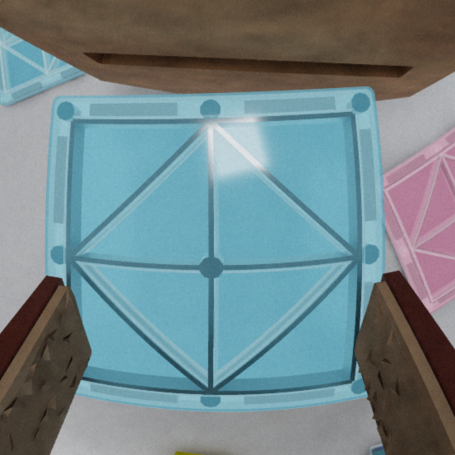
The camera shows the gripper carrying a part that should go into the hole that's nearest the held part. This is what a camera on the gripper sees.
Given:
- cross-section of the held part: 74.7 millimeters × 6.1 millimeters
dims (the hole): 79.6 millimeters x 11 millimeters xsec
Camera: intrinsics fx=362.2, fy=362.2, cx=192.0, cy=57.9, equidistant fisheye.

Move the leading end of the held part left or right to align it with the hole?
Right
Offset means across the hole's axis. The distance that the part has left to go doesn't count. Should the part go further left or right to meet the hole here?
right
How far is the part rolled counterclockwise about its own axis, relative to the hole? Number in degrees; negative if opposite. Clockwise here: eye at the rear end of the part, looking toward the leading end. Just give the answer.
-6
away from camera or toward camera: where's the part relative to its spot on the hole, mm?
toward camera, 2.1 mm
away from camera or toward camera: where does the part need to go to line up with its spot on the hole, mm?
away from camera, 2.1 mm
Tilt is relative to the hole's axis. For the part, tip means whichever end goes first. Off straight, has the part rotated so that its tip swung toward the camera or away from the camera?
Away from the camera
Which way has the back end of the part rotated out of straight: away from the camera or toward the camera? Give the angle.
Toward the camera, 5°
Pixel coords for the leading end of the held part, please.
x=210, y=95
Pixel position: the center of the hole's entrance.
x=242, y=65
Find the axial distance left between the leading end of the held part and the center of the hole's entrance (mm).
8.2 mm
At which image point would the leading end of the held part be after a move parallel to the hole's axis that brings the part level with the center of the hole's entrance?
x=214, y=60
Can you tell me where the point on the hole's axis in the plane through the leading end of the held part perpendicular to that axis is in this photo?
x=239, y=99
